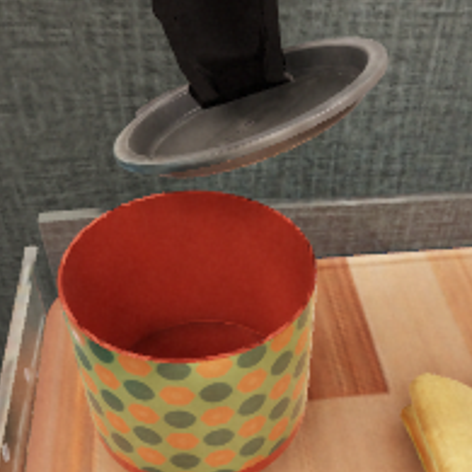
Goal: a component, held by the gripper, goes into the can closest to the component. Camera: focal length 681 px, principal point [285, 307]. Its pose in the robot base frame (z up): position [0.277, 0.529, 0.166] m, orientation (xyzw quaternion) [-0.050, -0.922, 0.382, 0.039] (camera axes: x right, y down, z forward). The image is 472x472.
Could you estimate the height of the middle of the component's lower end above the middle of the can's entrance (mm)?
29.7 mm

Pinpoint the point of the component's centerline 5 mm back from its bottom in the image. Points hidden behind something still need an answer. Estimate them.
[248, 102]

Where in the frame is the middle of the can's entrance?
[189, 264]

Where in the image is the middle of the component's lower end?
[255, 122]

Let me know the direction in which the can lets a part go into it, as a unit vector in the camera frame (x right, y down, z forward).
[-0.03, 0.71, 0.71]

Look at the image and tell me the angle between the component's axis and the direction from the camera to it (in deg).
73°

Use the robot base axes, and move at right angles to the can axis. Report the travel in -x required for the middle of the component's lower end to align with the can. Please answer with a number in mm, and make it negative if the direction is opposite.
-17.8

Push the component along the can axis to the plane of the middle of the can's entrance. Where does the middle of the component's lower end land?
[255, 222]

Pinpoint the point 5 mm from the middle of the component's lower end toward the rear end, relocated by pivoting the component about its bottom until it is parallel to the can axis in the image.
[255, 103]

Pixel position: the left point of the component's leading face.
[146, 162]

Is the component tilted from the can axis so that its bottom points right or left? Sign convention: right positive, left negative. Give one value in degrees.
19

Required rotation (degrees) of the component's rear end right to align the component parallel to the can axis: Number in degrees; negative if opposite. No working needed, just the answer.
19

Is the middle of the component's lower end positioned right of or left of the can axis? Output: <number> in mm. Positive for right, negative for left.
17.3

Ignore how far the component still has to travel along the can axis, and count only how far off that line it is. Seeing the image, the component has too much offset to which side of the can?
The right

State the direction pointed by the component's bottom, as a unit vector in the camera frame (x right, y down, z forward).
[0.32, 0.78, 0.53]

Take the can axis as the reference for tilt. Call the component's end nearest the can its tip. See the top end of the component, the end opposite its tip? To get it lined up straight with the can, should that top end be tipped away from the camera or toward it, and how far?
Toward the camera, 13 degrees.

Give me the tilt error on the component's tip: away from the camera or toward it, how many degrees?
Toward the camera, 13°

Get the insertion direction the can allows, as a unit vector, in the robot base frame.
[0.00, 0.00, -1.00]

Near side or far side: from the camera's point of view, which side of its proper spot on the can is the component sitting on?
Far side

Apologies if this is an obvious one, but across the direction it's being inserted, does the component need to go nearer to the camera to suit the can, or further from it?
nearer

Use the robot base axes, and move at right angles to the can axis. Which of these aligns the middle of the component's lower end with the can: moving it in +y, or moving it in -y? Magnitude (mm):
+y, 15.5 mm

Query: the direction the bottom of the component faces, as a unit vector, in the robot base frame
[-0.32, 0.22, -0.92]

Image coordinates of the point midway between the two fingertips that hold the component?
[245, 84]

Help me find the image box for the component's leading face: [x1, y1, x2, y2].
[146, 72, 370, 182]
